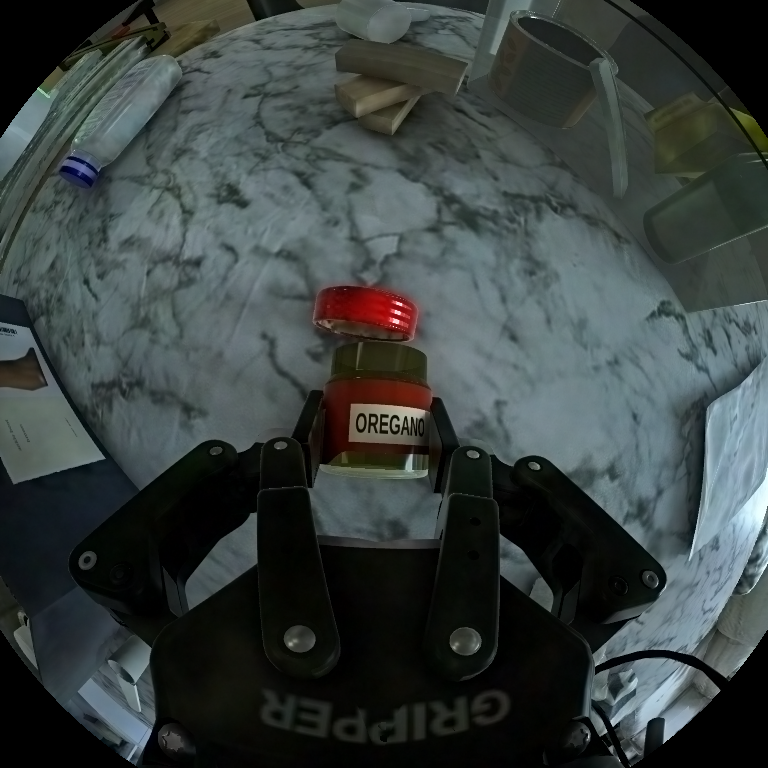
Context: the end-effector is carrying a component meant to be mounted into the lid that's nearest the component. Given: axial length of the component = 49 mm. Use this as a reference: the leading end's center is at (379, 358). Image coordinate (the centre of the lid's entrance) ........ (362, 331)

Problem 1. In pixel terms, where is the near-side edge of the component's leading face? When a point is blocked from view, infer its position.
(383, 341)
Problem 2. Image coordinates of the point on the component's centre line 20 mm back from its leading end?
(377, 404)
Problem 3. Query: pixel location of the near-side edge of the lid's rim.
(362, 322)
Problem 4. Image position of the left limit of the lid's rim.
(316, 324)
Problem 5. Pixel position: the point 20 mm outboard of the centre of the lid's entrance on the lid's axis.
(355, 377)
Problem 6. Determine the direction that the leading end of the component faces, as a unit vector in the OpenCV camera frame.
[0.04, -0.97, 0.23]
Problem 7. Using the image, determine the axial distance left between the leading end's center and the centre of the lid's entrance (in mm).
10.1
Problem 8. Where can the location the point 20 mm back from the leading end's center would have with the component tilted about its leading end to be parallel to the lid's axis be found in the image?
(372, 404)
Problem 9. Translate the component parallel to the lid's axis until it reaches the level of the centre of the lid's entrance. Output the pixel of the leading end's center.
(383, 334)
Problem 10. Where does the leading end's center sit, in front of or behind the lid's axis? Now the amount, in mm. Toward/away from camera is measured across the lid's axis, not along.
Unclear from this view: somewhere between 9.0 mm in front and 2.0 mm behind. I'd look again from closer, or from another side.
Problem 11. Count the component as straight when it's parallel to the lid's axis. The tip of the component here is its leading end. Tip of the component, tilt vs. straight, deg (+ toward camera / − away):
-12.9°
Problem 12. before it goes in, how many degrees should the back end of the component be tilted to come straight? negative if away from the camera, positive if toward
-12.9°
